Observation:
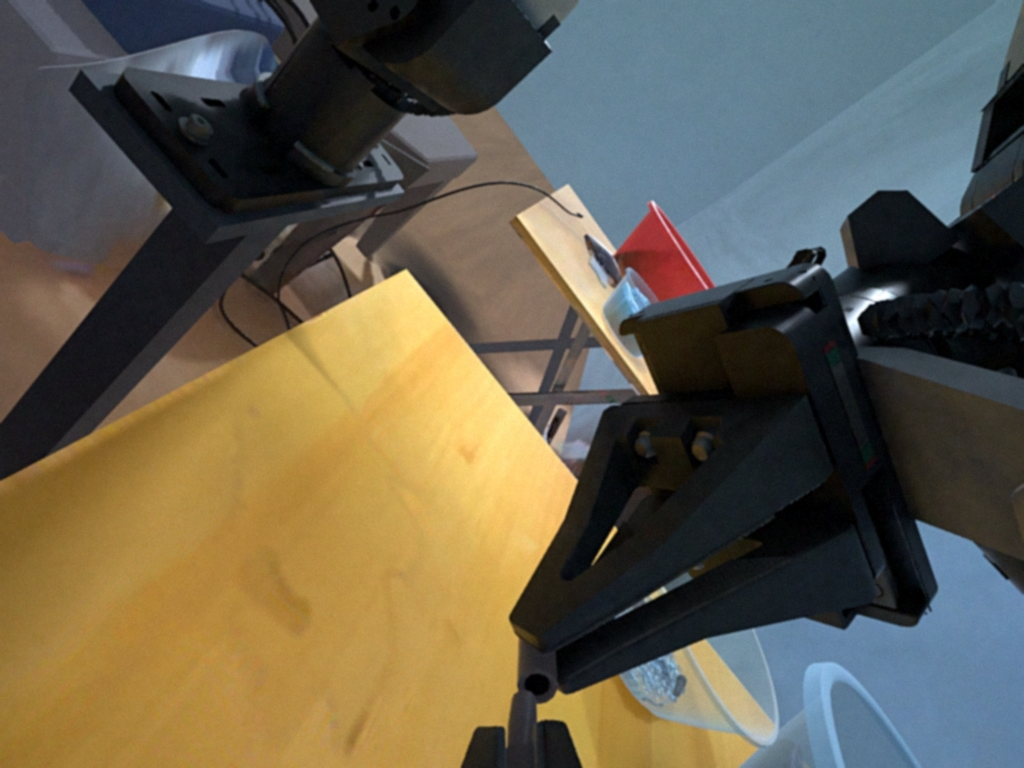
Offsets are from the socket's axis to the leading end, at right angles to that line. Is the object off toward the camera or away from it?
toward
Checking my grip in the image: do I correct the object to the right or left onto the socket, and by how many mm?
Right, 2.5 mm
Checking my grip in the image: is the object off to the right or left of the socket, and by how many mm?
Left, 2.5 mm
